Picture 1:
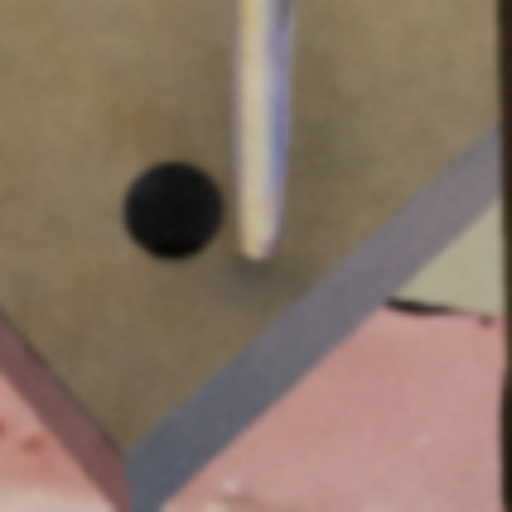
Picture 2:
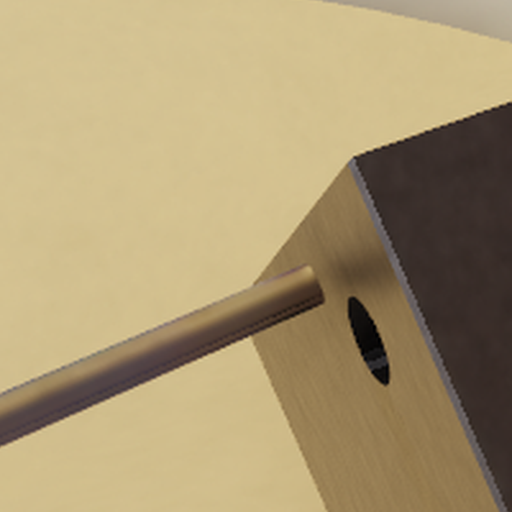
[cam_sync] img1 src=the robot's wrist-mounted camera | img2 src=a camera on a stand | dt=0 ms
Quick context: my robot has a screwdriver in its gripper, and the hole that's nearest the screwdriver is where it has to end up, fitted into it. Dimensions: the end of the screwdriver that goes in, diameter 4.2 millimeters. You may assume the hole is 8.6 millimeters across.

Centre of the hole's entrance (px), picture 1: x=173, y=209
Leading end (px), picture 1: x=259, y=235
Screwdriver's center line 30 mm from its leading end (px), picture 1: x=261, y=79
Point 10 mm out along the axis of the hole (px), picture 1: x=171, y=168
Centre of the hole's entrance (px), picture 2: x=368, y=341
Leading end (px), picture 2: x=314, y=283
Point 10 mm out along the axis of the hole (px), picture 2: x=265, y=380
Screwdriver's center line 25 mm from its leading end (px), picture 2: x=54, y=396
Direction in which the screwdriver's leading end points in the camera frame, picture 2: [0.83, -0.42, 0.37]
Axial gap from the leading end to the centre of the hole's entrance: 2 mm
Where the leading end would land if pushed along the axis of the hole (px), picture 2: x=329, y=278
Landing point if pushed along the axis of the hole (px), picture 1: x=258, y=241
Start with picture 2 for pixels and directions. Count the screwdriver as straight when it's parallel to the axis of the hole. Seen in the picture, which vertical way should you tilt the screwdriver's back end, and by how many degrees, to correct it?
Up, 3°
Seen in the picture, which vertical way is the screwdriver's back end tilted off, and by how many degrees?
Down, 3°
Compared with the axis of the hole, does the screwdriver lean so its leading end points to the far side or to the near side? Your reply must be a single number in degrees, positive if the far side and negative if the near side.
-2
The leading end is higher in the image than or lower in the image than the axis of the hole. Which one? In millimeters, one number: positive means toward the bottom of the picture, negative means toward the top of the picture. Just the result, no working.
-7
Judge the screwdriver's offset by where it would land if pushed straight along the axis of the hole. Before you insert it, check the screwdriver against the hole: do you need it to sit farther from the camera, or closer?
Closer
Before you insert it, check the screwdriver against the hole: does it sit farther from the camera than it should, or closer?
Farther
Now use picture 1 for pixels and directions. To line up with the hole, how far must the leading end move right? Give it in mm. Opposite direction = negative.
-7
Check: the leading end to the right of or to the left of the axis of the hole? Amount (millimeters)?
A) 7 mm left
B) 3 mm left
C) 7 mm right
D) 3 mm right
C
